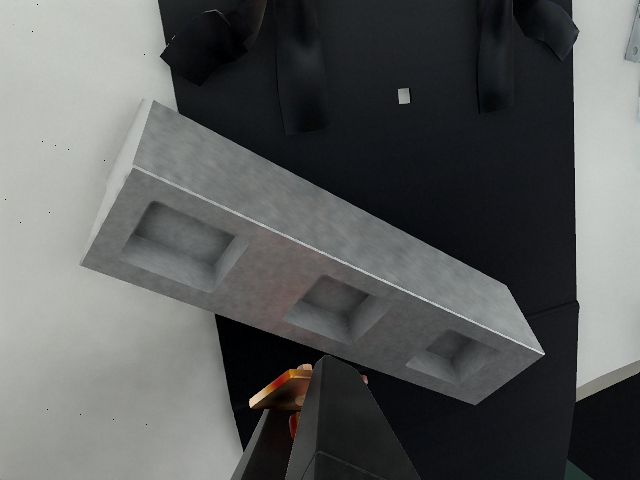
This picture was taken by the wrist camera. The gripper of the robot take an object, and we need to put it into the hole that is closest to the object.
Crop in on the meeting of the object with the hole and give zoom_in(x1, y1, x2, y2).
zoom_in(150, 130, 500, 480)
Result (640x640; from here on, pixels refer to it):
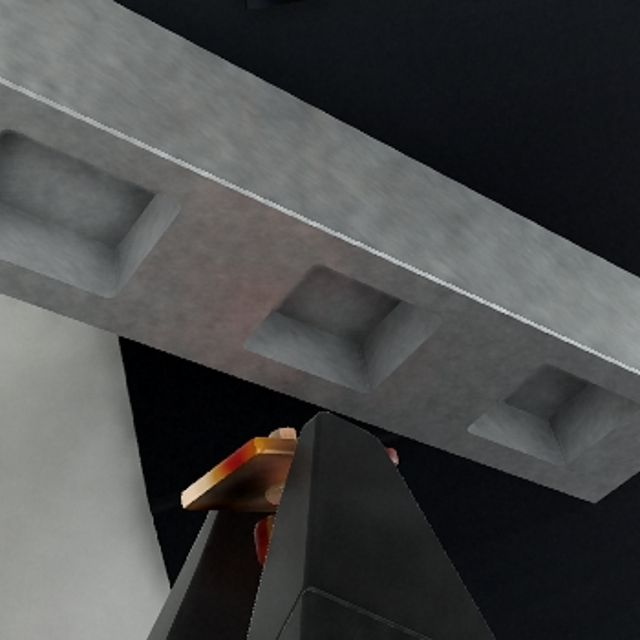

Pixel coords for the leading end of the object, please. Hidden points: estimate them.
(282, 433)

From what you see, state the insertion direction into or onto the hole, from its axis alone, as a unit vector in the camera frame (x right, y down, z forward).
[-0.11, -0.63, 0.77]

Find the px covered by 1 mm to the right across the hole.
6.3

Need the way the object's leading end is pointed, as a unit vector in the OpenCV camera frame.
[-0.20, -0.79, 0.57]

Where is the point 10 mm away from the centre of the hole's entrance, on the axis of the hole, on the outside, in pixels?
(353, 382)

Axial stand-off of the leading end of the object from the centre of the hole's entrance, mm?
17.2 mm

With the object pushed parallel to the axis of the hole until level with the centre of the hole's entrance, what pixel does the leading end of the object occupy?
(272, 344)

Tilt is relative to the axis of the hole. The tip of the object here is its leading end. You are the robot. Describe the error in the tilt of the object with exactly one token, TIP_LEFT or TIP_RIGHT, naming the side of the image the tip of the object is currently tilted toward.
TIP_LEFT

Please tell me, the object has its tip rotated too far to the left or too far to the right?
Too far to the left.

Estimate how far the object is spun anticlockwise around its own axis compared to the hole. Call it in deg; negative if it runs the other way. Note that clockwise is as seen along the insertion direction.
1

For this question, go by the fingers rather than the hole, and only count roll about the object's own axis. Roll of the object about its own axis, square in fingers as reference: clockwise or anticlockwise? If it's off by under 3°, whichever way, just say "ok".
ok

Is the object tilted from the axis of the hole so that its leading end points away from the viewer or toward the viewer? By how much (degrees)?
toward, 15°

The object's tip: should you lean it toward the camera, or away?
away

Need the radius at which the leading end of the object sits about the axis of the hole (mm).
11.5 mm
